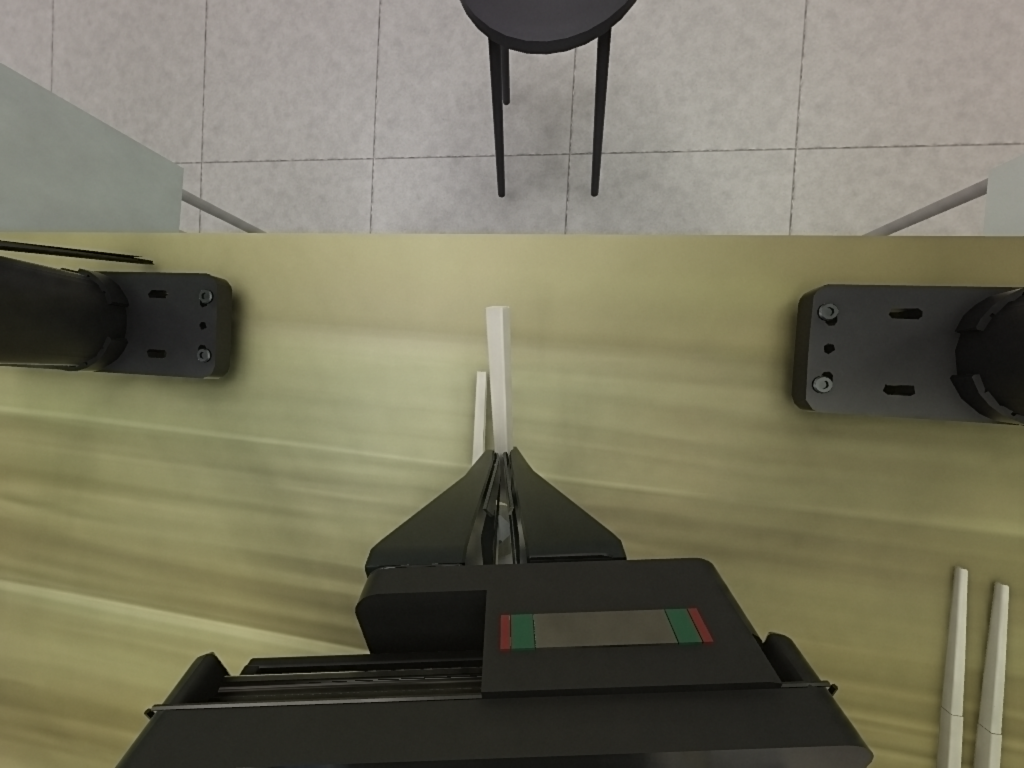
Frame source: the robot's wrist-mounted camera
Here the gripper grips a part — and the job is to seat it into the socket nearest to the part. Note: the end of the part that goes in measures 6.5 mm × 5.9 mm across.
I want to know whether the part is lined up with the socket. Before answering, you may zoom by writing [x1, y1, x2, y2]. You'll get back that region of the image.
[460, 460, 570, 570]
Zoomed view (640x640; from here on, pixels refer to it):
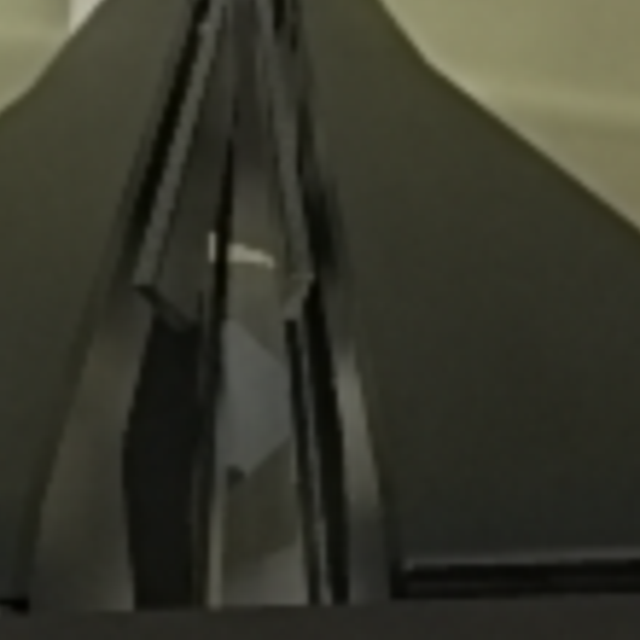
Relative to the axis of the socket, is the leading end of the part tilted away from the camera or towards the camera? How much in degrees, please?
Unclear from this view: probably between 26° towards and 2° away. A closer look or another angle would help.
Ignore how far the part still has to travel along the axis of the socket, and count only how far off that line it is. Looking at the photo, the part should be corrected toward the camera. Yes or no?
Yes
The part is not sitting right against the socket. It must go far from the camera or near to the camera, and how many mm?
Near to the camera, by 7.4 mm.
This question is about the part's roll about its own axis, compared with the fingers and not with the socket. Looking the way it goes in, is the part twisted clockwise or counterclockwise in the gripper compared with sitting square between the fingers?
It's twisted clockwise in the gripper.
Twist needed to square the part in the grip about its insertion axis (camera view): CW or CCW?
CCW
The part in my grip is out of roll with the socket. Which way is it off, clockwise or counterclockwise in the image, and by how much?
Counterclockwise, by 19°.
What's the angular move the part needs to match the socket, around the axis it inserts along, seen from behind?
19 degrees clockwise
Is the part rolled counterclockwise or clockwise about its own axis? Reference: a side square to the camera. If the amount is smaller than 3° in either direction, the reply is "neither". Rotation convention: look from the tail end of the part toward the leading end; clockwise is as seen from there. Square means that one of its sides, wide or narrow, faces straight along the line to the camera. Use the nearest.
Clockwise
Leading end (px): (268, 230)
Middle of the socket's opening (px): (217, 401)
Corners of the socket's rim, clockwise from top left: (111, 397), (220, 306), (323, 405), (213, 505)
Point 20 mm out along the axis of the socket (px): (204, 239)
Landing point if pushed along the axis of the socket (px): (272, 311)
